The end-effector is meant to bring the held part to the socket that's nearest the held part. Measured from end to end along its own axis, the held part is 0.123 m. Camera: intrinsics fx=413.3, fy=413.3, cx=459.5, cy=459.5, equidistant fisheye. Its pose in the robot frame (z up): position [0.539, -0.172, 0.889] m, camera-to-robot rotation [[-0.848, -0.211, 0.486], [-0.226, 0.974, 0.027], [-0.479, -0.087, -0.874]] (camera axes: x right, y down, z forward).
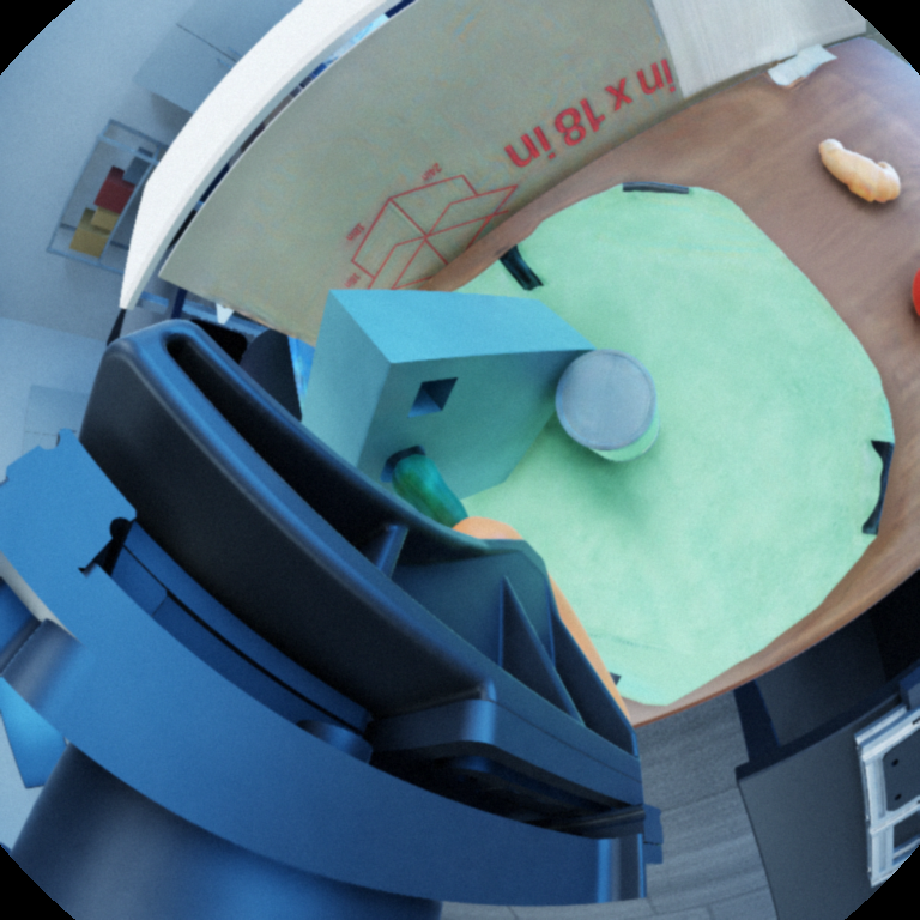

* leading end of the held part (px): (403, 463)
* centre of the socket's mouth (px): (403, 464)
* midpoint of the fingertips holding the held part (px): (493, 570)
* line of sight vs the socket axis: 63°
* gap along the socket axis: 3.2 mm
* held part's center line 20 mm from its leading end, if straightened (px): (434, 505)
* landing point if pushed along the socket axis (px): (398, 457)

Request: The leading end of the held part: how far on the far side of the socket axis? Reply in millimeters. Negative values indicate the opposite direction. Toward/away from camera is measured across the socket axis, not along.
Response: -6.7

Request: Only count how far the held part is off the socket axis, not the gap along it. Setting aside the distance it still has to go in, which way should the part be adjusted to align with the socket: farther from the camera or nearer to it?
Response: Farther

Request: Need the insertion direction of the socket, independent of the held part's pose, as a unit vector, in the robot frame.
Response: [0.83, -0.55, 0.00]

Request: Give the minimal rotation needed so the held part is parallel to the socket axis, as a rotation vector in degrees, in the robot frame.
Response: [3, 5, 0]

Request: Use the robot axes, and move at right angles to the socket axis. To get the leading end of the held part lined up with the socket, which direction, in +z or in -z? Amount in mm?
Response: 6.0 mm -z

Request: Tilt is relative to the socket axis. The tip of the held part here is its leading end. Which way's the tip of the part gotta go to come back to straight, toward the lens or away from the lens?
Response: Away

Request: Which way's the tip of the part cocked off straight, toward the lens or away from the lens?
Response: Toward
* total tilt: 6°
